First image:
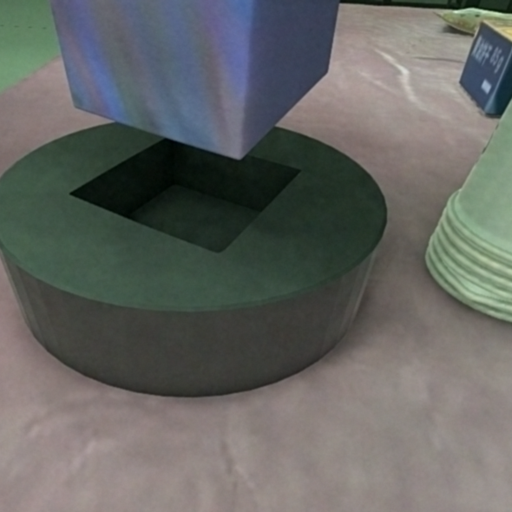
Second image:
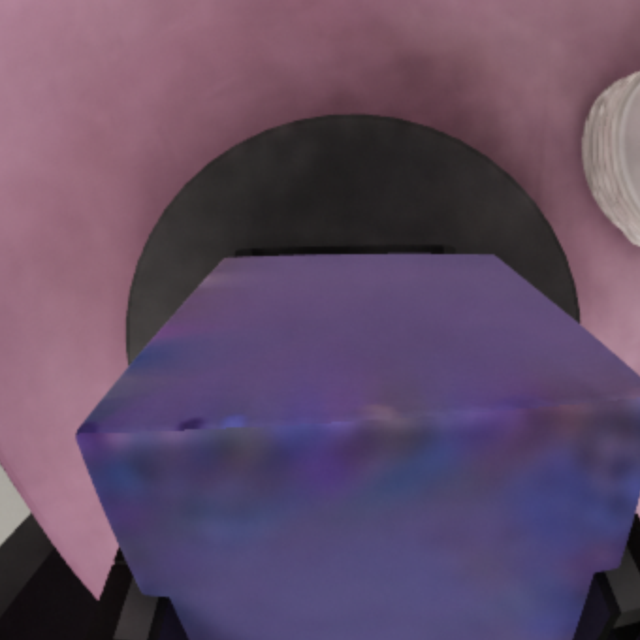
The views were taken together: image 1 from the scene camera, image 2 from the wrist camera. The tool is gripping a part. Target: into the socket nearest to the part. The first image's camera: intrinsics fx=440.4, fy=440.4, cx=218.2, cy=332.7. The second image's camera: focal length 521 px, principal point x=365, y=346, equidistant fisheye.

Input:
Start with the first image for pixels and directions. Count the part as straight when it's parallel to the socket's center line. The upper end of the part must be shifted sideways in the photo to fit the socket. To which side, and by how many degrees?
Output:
Right, 3°
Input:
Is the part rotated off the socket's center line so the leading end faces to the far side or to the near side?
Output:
Far side
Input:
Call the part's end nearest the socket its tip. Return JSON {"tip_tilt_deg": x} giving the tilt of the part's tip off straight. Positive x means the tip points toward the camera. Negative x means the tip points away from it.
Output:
{"tip_tilt_deg": -6}
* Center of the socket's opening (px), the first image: x=191, y=182
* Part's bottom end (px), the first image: x=206, y=91
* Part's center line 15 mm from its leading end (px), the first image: x=204, y=43
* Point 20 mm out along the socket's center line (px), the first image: x=190, y=132
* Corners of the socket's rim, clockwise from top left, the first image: x=60, y=194, x=172, y=134, x=307, y=171, x=219, y=253
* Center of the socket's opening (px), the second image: x=351, y=361
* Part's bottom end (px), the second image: x=366, y=388
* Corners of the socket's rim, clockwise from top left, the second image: x=234, y=249, x=463, y=245, x=455, y=461, x=251, y=463
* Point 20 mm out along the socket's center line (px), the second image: x=349, y=381
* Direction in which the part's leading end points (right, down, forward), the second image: [-0.02, -0.37, 0.93]
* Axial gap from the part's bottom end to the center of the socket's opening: 34.5 mm
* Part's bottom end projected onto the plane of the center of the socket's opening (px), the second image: x=365, y=352
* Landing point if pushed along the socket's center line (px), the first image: x=205, y=182
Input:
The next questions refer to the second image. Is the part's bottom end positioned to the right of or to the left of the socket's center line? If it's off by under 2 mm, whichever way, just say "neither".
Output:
Right
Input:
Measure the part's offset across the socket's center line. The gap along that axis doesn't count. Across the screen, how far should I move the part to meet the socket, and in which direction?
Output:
4.7 mm to the left
